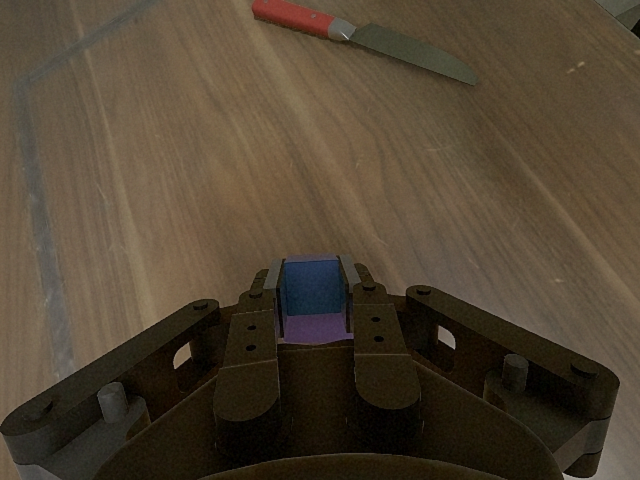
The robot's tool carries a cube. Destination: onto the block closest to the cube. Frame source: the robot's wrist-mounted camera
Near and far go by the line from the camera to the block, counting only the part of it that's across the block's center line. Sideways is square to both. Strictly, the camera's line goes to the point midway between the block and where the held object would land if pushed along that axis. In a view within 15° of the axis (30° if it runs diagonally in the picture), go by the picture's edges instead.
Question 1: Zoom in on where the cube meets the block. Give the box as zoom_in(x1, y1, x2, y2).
zoom_in(190, 190, 420, 420)
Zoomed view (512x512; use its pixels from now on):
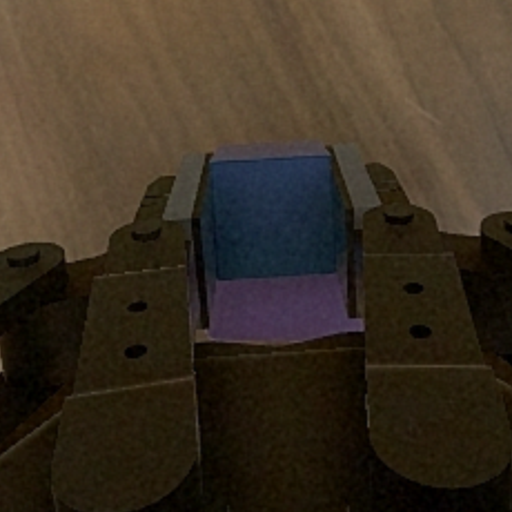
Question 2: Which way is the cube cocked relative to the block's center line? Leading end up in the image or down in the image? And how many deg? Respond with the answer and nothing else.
Up, 12°
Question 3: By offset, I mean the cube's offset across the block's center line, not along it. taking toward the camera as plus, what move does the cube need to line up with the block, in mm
+6.0 mm
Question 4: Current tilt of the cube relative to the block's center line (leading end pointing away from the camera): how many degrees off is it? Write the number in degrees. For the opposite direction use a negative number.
23
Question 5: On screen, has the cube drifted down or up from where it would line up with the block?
Up
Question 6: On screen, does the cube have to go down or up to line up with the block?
Down
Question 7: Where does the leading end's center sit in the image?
[272, 193]
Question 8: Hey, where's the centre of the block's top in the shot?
[284, 253]
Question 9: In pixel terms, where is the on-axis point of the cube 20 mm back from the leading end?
[273, 213]
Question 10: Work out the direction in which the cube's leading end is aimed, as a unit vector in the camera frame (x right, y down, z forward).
[-0.04, -0.09, 1.00]
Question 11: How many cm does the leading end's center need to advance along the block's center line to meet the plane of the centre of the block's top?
Can't tell exactly from nearly end-on: probably 0.20 to 2.10 cm. A side view would settle it.
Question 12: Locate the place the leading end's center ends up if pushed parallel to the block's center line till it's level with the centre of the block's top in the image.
[282, 199]
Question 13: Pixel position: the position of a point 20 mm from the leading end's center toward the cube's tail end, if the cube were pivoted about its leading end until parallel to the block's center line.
[247, 179]
